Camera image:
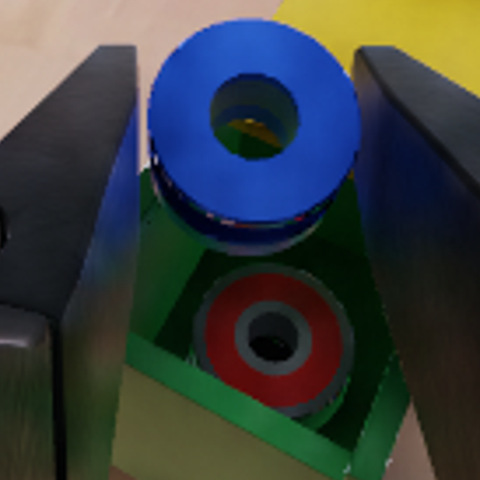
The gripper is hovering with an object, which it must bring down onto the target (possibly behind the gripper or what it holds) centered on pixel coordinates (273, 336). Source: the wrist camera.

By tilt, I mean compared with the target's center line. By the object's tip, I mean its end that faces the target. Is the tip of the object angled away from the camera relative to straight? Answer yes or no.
yes
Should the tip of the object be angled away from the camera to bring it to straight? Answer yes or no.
no
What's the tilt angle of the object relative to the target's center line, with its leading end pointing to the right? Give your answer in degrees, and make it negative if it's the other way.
-3
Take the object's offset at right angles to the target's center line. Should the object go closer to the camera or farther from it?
Closer
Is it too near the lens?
No
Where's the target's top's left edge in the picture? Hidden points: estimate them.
(192, 322)
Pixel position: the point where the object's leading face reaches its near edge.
(229, 255)
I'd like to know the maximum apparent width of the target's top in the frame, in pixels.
169 px
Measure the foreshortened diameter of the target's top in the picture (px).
152 px
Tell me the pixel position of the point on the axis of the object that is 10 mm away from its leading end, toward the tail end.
(251, 128)
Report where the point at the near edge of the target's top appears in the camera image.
(264, 420)
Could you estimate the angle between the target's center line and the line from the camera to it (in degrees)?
25°
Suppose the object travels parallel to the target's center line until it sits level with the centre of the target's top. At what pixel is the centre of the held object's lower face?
(233, 276)
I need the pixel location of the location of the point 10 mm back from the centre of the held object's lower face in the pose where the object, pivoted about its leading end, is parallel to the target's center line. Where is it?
(249, 101)
